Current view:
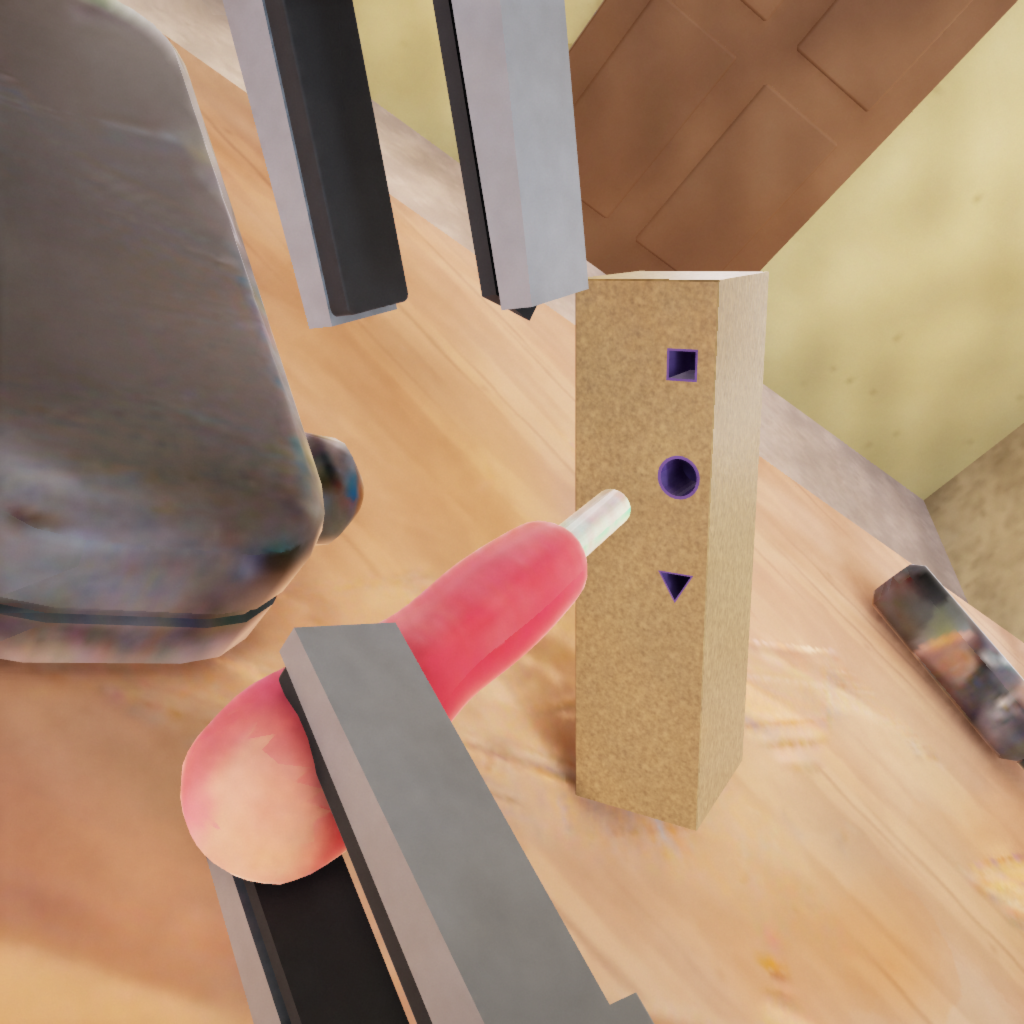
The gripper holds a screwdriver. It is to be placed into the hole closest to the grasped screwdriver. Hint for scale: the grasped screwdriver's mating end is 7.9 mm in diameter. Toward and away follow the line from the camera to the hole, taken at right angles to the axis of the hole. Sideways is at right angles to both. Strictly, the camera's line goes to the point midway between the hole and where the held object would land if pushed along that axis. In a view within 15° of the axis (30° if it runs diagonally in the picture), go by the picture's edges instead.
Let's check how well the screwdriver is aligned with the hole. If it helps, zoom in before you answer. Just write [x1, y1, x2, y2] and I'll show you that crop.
[510, 400, 730, 620]
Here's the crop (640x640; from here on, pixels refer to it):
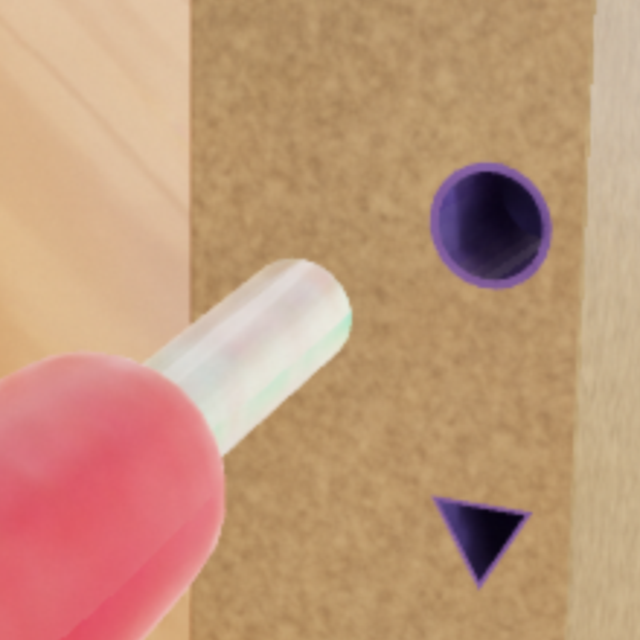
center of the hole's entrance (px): [490, 226]
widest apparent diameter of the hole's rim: 112 px
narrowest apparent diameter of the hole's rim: 102 px
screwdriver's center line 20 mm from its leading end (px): [188, 402]
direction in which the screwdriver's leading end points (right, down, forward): [0.44, -0.29, 0.85]
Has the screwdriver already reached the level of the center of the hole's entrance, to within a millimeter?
no
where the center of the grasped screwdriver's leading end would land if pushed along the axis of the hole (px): [478, 202]
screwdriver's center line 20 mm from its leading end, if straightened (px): [170, 389]
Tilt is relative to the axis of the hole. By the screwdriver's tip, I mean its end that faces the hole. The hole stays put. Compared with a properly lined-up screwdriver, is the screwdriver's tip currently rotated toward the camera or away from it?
The tip is rotated 2° away from the camera.
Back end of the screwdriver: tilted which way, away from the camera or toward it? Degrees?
Toward the camera, 2°
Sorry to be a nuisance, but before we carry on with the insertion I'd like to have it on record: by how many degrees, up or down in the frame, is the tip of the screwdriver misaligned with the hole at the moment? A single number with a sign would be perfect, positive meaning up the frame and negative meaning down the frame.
+4°
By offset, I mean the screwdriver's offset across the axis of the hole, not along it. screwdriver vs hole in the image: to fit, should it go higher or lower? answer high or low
low
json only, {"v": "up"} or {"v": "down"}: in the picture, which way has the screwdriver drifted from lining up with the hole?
{"v": "up"}
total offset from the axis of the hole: 2.1 mm
